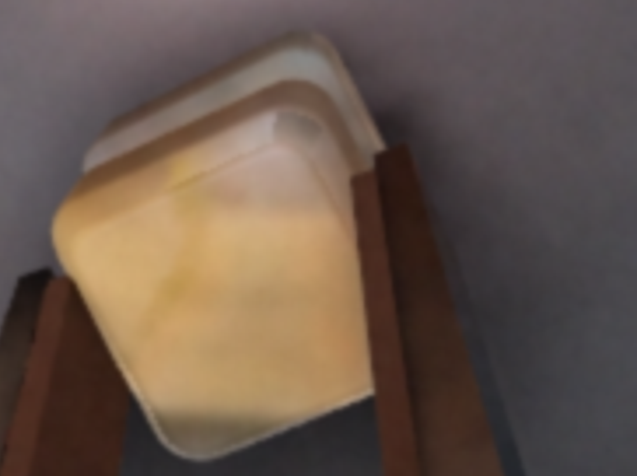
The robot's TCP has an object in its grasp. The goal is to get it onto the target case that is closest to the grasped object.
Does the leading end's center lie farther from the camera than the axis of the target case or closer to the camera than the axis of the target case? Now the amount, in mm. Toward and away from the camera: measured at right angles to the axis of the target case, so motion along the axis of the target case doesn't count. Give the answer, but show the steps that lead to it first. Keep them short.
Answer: Leading end at (252, 248), target case at (252, 231)
Gap along the axis ≈ 0.9 mm
Pushed straight on, it lands at (252, 245)
Its miss has a component of 13.9 px farther from the camera
Scale that way ≈ 8.18 px/mm
Offset = 13.9 / 8.18 = 1.7 mm
Answer: farther, 1.7 mm

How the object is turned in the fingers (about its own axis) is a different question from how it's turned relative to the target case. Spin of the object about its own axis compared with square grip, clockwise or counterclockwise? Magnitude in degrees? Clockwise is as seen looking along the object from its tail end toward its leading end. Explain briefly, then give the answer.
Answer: Across its leading end, its midline runs from (126, 304) to (382, 190)
Square in the fingers, that would run from (121, 293) to (388, 202)
So it's rolled about 5° counterclockwise
Answer: counterclockwise, 5°

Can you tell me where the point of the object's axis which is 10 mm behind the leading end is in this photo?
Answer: (241, 289)

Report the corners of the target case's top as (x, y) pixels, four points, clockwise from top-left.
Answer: (79, 172), (307, 61), (426, 290), (199, 392)

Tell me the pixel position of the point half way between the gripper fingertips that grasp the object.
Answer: (237, 272)

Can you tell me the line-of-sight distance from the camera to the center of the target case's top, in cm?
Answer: 13.7 cm

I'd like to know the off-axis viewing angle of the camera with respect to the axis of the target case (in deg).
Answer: 23°

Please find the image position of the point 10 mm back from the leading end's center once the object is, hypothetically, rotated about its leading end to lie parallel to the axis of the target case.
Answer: (242, 286)
